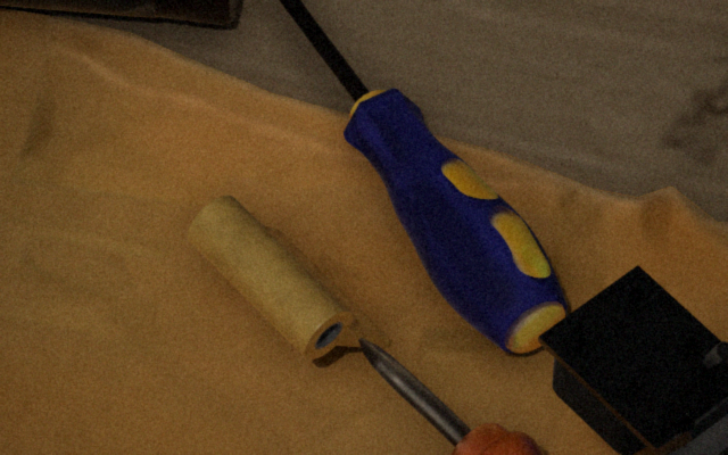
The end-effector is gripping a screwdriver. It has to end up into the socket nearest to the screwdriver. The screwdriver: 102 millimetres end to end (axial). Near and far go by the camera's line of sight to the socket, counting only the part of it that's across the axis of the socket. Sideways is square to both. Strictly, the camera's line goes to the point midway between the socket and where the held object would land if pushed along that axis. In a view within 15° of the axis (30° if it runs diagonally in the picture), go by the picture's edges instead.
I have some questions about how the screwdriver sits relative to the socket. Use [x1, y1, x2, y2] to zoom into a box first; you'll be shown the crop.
[280, 260, 430, 410]
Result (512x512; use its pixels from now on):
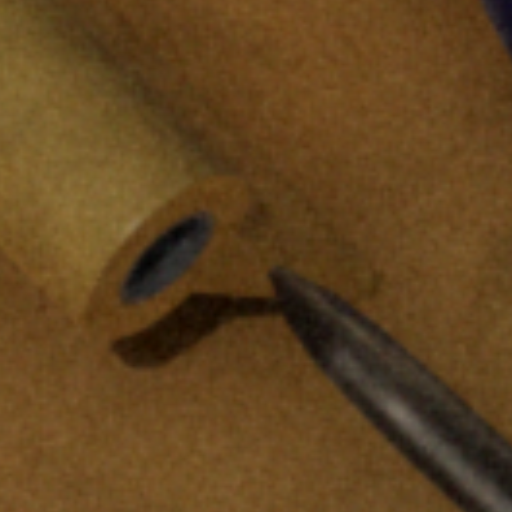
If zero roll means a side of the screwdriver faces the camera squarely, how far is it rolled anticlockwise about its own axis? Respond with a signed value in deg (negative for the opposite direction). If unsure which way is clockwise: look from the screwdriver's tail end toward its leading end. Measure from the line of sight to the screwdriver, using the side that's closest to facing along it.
16.3
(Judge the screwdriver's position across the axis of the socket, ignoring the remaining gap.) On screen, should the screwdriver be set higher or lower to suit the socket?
lower
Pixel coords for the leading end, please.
(273, 269)
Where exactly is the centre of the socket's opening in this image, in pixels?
(166, 258)
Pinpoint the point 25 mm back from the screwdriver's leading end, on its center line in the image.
(505, 503)
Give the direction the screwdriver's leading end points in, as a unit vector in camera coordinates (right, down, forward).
[-0.65, -0.63, 0.42]
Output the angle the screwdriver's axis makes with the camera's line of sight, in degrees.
66.6°
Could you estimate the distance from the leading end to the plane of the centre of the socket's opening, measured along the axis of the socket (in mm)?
7 mm
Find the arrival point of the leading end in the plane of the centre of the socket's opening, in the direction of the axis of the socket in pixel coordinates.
(210, 206)
